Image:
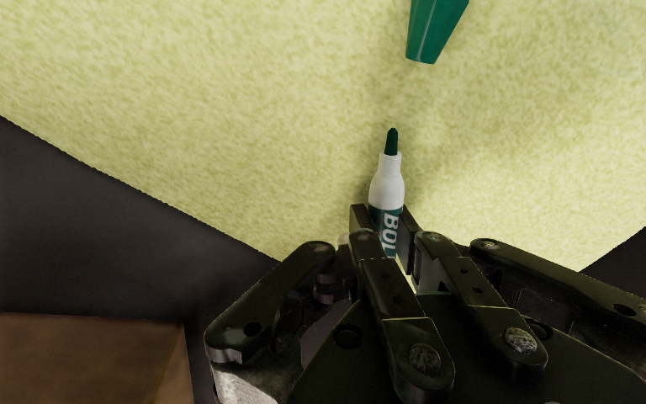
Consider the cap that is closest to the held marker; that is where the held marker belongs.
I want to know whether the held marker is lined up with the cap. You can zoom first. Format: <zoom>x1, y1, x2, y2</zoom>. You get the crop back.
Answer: <zoom>340, 50, 500, 210</zoom>
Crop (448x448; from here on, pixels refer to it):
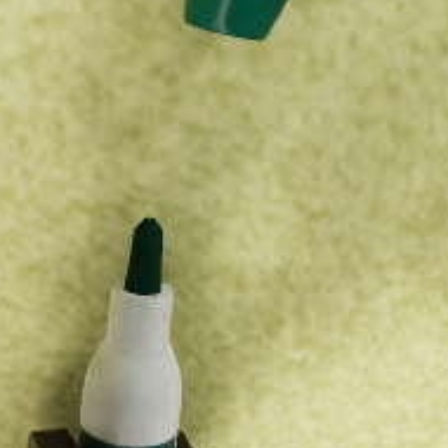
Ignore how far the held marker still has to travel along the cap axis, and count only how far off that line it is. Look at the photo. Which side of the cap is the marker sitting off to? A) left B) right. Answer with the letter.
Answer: A
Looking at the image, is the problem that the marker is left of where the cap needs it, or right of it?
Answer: It's left of it.
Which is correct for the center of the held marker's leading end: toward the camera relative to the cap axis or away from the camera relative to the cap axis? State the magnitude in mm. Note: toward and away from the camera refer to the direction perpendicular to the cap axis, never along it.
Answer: Unclear from this view: somewhere between 16 mm toward and 1 mm away. A closer look or another angle would help.
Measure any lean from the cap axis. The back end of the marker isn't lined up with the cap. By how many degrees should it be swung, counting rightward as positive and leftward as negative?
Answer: -11.4°
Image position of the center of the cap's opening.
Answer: x=223, y=31
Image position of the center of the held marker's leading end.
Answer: x=149, y=218
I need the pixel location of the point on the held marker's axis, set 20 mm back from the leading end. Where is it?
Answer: x=138, y=333
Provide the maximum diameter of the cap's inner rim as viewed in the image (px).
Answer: 77 px
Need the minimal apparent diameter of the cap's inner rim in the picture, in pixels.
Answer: 7 px
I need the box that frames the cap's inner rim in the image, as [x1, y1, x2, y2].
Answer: [186, 22, 260, 40]
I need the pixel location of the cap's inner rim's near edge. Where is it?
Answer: x=222, y=34
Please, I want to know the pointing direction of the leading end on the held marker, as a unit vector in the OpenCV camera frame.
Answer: [0.00, -0.88, -0.47]
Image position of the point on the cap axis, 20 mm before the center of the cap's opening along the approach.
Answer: x=179, y=166
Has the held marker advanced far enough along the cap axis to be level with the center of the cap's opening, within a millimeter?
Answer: no
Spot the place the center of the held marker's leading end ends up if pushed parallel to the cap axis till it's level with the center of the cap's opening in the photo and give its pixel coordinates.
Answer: x=209, y=29
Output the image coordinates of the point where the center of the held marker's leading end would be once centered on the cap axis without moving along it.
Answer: x=163, y=217
